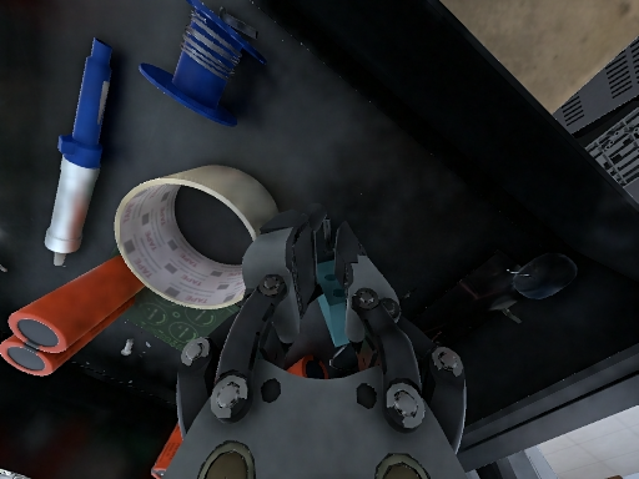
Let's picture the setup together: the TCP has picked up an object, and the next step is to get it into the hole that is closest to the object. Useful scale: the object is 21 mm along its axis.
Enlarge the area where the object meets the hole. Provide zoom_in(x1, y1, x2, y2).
zoom_in(280, 170, 420, 310)
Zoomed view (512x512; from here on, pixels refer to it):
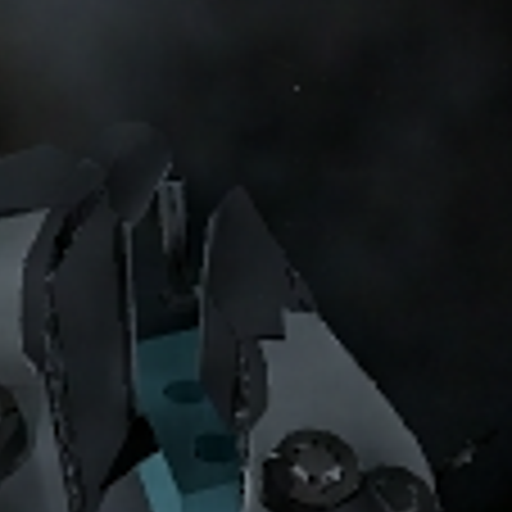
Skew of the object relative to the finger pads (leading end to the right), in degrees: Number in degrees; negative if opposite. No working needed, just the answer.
6
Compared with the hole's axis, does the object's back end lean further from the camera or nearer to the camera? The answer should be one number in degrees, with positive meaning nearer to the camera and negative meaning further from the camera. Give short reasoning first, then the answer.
Leading end at (183, 302)
20 mm back along its center line: (170, 185)
If it were straight, that would be at (168, 188)
The difference has a component of 3.4 px further from the camera
At about 2.22 px/mm, that's 3.4 / 2.22 = 1.5 mm
Its back end leans asin(1.5 / 20) = 4° that way, so its leading end points nearer to the camera
Final answer: -4
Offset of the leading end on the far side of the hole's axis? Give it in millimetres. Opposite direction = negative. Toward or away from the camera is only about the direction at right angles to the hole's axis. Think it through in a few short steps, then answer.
Leading end at (183, 302), hole at (215, 447)
Gap along the axis ≈ 29.3 mm
Pushed straight in, it lands at (202, 447)
Its miss has a component of 2.1 px further from the camera
Scale that way ≈ 3.58 px/mm
Offset = 2.1 / 3.58 = 0.6 mm
Final answer: 0.6
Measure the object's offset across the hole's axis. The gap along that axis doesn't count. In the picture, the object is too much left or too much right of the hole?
Too much left
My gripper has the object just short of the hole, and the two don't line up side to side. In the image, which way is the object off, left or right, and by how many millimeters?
Left, 2.3 mm
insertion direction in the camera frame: [0.14, 0.90, 0.41]
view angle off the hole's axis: 52 degrees
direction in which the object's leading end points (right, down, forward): [0.11, 0.93, 0.34]
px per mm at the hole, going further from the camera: 3.6
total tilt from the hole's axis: 5 degrees
